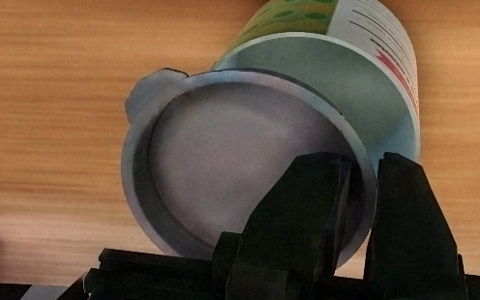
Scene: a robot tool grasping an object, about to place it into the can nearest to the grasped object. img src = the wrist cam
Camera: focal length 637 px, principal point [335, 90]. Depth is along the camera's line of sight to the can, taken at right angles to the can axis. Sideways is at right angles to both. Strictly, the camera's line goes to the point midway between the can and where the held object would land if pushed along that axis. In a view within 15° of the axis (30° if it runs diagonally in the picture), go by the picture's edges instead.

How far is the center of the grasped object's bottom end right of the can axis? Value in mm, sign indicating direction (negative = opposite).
-9.2

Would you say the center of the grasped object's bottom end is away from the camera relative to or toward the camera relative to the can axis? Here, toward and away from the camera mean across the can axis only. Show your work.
Leading end at [256, 168], can at [302, 144]
Gap along the axis ≈ 2.3 mm
Pushed straight in, it lands at [257, 164]
Its miss has a component of 34.0 px away from the camera
Scale that way ≈ 3.22 px/mm
Offset = 34.0 / 3.22 = 10.6 mm
Answer: away

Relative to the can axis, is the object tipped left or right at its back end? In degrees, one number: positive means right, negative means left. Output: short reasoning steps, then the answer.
Leading end at [256, 168]
10 mm back along its center line: [248, 189]
If it were straight, that would be at [247, 187]
The difference has a component of 0.8 px right
At about 3.91 px/mm, that's 0.8 / 3.91 = 0.2 mm
Its back end leans asin(0.2 / 10) = 1° that way, so its leading end points left
Answer: 1

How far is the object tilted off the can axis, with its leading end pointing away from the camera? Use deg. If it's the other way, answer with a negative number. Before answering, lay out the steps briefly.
Leading end at [256, 168]
10 mm back along its center line: [248, 189]
If it were straight, that would be at [247, 187]
The difference has a component of 1.2 px away from the camera
At about 3.3 px/mm, that's 1.2 / 3.3 = 0.4 mm
Its back end leans asin(0.4 / 10) = 2° that way, so its leading end points toward the camera
Answer: -2
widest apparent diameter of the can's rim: 226 px
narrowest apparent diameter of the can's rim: 199 px
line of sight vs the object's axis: 34°
